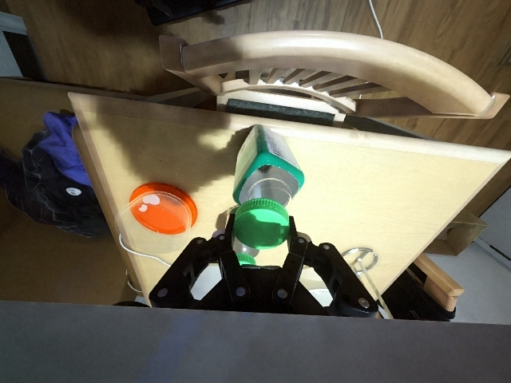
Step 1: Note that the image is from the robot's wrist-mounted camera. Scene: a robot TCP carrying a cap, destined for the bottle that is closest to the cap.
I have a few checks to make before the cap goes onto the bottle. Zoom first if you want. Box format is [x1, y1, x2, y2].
[190, 160, 300, 270]
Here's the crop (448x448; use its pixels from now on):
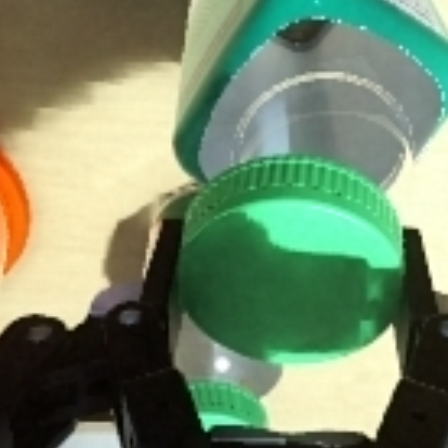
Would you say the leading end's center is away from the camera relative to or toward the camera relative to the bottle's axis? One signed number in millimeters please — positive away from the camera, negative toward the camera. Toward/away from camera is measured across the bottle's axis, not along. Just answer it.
1.7
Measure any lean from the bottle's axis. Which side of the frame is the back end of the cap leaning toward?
Left
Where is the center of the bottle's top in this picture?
[322, 156]
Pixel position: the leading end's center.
[291, 243]
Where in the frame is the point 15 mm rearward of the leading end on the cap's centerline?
[290, 284]
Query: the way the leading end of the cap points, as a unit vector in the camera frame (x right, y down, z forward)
[0.06, -0.56, 0.83]
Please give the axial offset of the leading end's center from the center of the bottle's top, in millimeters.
36.0 mm
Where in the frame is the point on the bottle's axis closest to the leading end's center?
[334, 233]
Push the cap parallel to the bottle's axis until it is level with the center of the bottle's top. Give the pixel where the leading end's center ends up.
[285, 165]
